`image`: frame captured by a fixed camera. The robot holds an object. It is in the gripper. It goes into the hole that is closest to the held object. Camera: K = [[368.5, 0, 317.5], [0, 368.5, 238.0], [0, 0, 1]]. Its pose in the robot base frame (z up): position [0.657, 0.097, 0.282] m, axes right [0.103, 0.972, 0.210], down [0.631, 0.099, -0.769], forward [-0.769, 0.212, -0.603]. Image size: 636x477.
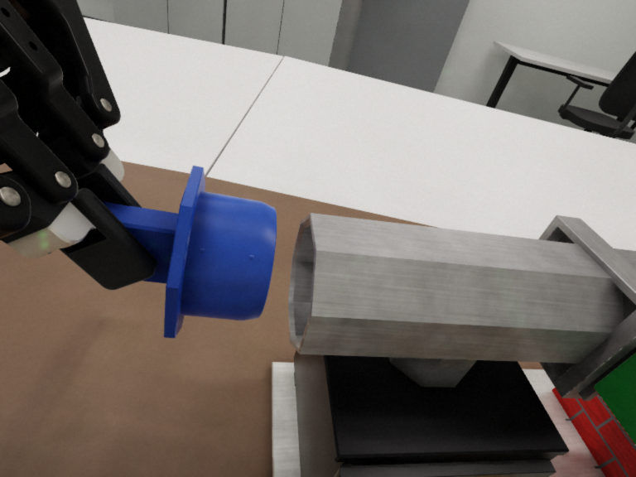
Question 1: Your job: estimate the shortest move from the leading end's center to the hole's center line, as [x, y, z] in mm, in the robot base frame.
[-1.5, 0.0, -11.2]
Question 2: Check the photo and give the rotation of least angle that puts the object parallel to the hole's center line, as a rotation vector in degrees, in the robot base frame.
[4, 0, 0]
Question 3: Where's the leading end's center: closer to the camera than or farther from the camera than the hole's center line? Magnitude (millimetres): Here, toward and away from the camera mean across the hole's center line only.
Unclear from this view: somewhere between 17.0 mm closer and 6.0 mm closer. A closer look or another angle would help.
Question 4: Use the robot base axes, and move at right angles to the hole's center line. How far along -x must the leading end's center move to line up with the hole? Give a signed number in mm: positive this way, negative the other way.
1.5
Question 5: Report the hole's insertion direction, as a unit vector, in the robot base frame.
[0.00, 1.00, 0.00]
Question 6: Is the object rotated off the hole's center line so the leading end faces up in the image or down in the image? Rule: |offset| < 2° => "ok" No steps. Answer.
down
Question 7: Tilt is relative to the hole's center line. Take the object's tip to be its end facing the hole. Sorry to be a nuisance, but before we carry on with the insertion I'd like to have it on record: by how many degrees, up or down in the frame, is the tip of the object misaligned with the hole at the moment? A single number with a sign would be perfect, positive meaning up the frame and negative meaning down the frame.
-3°
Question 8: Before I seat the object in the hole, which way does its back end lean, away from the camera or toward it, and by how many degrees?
Toward the camera, by 3 degrees.
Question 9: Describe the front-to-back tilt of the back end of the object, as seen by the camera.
Leaning toward the camera
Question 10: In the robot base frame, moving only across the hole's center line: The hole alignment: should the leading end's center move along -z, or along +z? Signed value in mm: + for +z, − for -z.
-11.2
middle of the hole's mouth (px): (299, 281)
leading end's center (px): (265, 262)
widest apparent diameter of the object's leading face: 113 px
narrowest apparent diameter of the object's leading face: 15 px
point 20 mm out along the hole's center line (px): (254, 278)
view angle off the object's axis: 83°
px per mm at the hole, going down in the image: 2.3
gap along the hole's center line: 16.5 mm
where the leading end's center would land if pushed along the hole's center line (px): (304, 265)
